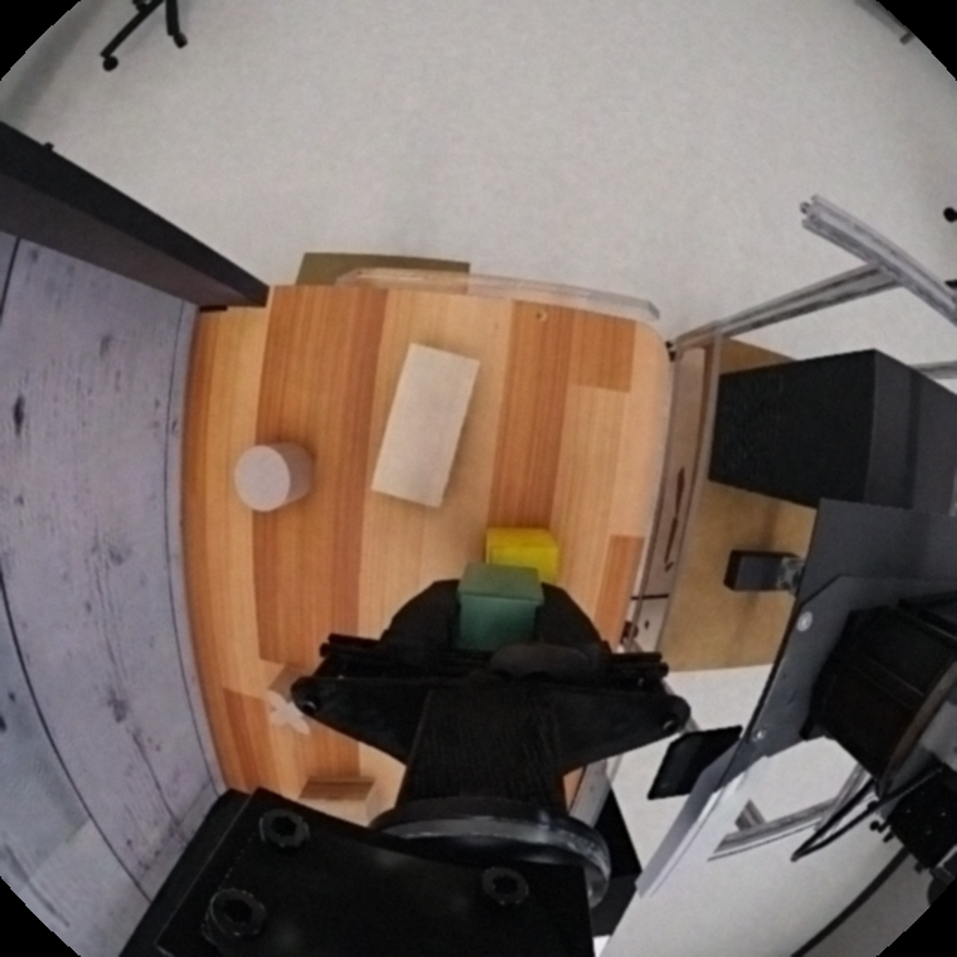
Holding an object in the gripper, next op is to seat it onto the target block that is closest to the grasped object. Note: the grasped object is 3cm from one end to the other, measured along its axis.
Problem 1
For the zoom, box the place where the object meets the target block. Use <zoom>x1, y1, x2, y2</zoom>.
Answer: <zoom>430, 480, 650, 700</zoom>
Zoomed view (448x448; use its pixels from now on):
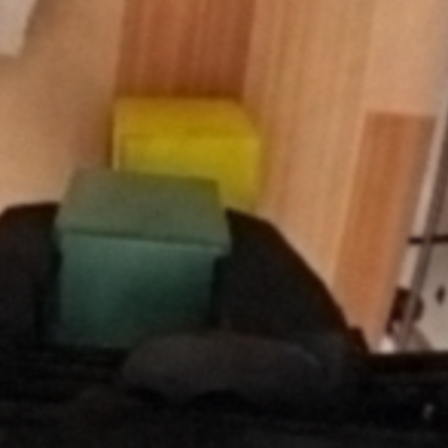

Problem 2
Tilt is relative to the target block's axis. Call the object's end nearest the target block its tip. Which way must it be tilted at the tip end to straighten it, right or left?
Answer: left

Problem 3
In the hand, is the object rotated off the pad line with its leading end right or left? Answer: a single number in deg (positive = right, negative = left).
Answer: 0

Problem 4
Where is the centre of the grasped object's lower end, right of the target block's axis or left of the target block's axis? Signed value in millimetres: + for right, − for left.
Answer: -11

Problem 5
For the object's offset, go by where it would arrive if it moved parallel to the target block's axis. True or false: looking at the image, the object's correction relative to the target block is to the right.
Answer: True

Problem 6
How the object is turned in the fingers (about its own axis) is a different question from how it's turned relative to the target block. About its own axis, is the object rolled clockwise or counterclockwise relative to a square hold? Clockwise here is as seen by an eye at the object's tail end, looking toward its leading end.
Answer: Clockwise

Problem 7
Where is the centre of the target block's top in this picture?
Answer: (188, 201)

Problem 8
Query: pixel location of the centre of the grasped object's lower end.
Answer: (138, 238)

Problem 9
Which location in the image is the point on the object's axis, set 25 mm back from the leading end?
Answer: (134, 299)

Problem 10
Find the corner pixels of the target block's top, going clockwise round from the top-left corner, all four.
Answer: (119, 132), (263, 134), (253, 263), (114, 264)

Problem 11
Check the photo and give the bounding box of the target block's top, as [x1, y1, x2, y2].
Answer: [114, 132, 263, 264]

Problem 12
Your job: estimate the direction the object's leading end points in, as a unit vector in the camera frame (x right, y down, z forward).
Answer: [0.07, -0.14, 0.99]

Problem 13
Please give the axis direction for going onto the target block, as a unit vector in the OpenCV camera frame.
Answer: [-0.01, -0.12, 0.99]

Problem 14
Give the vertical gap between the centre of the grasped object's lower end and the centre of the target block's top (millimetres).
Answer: 10 mm

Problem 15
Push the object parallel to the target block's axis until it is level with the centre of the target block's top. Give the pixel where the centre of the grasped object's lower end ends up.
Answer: (135, 219)
